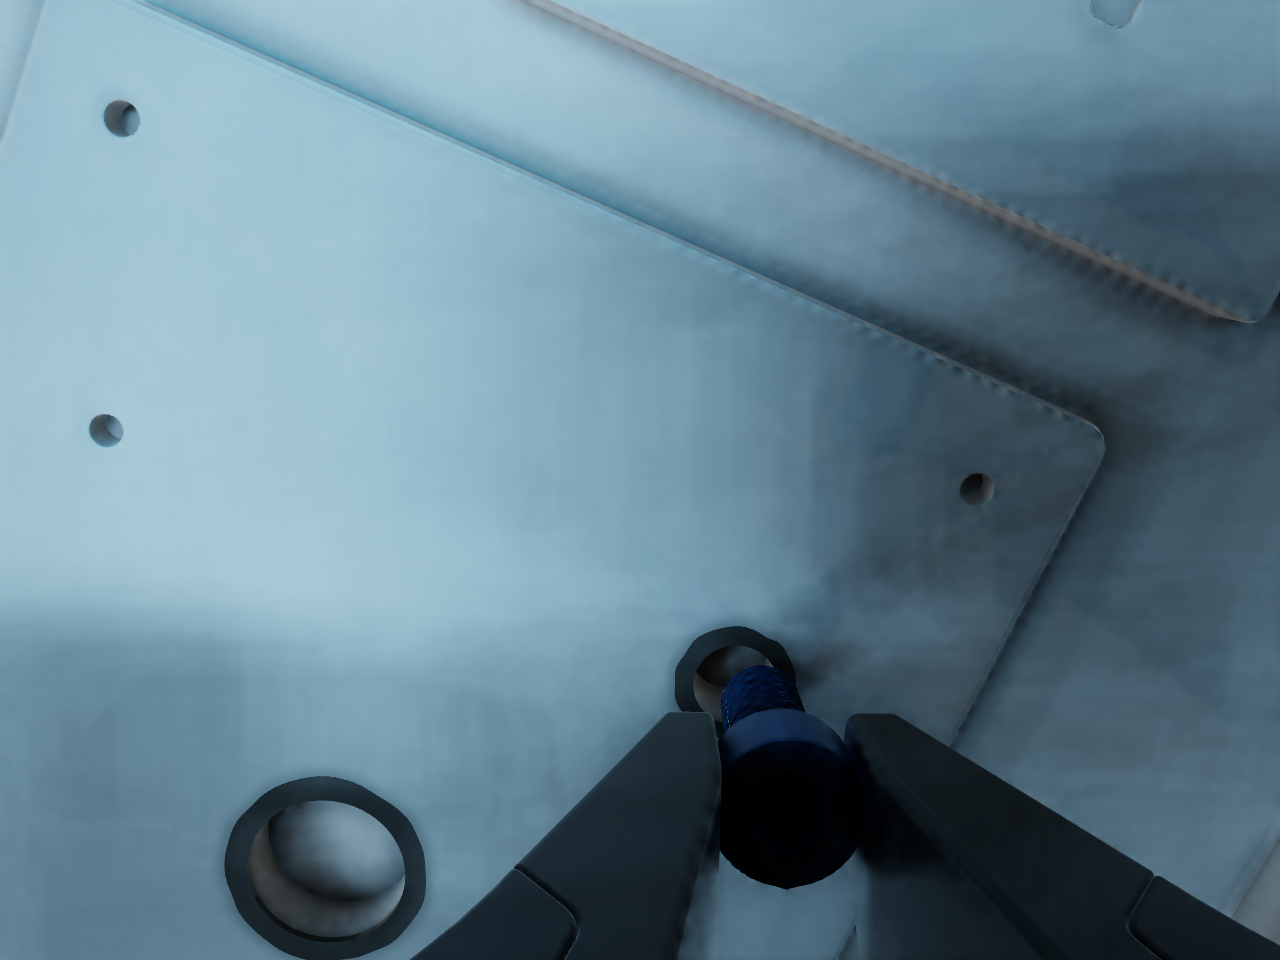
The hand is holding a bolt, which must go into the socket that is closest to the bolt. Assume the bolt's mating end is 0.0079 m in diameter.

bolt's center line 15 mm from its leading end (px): (773, 756)
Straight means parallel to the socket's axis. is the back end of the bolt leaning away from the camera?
no
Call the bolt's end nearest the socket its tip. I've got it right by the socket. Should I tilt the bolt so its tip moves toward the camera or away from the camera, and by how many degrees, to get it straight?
Tip toward the camera, 5°
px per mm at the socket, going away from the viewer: 8.9
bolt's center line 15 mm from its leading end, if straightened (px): (776, 770)
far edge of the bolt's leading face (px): (768, 739)
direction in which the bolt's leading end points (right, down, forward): [0.01, -0.14, 0.99]
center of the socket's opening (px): (735, 685)
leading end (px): (759, 701)
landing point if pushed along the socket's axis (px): (754, 679)
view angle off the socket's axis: 23 degrees
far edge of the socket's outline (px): (743, 723)
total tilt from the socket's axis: 5 degrees
